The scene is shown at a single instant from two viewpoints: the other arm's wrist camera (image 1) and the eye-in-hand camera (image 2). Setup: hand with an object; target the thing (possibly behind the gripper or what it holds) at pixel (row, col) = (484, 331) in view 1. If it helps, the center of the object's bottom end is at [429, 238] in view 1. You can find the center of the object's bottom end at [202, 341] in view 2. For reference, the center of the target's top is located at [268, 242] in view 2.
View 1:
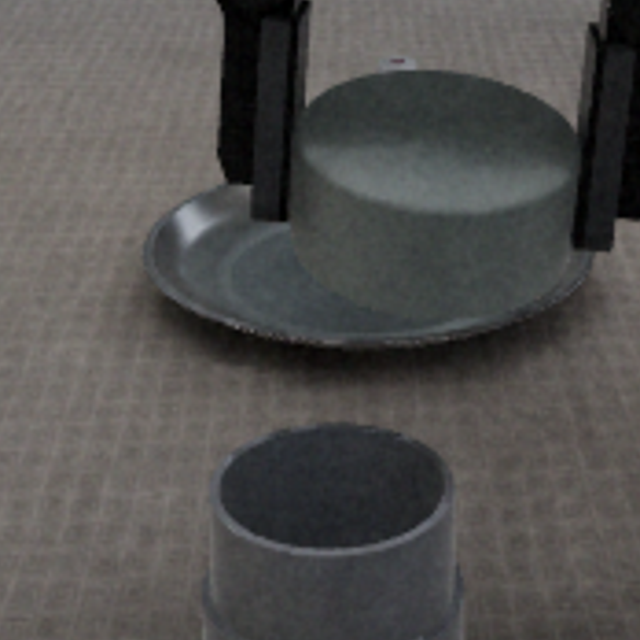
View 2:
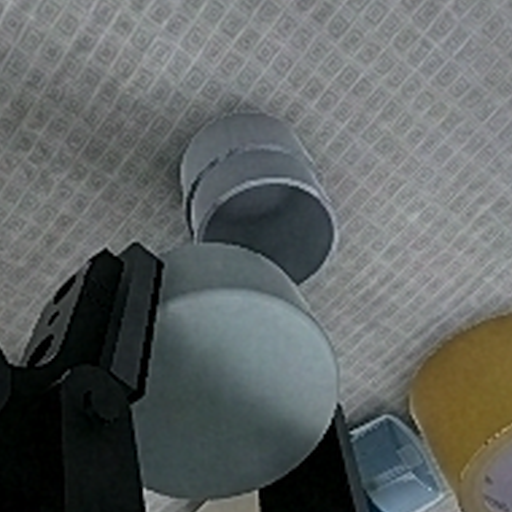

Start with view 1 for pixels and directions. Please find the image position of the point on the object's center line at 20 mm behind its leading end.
[437, 143]
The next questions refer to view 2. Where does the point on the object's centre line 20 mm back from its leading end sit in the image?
[216, 397]
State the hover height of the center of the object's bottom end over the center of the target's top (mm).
42 mm
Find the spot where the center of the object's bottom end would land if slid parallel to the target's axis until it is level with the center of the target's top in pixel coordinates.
[191, 244]
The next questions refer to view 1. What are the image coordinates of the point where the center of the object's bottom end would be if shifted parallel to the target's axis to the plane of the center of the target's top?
[428, 440]
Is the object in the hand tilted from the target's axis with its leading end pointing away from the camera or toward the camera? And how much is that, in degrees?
away, 10°
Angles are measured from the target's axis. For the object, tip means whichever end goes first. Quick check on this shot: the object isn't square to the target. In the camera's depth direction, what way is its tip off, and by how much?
Away from the camera, 10°
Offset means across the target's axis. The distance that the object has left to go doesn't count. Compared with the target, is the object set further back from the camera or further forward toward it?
Further back
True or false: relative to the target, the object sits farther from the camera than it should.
True
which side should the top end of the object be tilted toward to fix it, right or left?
left
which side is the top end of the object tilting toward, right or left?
right
